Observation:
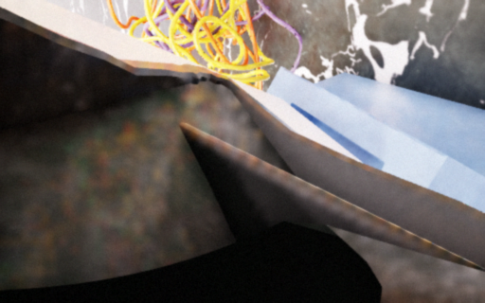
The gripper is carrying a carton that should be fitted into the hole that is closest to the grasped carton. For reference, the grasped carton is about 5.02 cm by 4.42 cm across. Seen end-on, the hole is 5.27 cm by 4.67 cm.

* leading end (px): (285, 188)
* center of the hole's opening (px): (294, 191)
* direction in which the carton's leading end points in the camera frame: [0.81, 0.26, 0.52]
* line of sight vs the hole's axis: 51°
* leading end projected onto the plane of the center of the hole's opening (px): (294, 191)
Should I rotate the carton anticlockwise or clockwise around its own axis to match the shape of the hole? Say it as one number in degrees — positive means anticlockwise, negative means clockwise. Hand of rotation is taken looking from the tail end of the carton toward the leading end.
3
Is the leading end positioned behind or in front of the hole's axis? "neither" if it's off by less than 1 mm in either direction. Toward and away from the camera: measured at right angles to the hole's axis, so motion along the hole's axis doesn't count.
neither
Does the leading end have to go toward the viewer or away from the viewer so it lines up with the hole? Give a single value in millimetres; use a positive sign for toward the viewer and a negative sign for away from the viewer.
0.2
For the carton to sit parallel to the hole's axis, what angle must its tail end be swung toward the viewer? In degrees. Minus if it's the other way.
0
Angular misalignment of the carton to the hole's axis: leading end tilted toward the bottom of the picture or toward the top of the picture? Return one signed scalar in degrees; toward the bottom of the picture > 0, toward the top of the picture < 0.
-4
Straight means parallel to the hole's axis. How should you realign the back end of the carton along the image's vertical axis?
Tilt it up
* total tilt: 4°
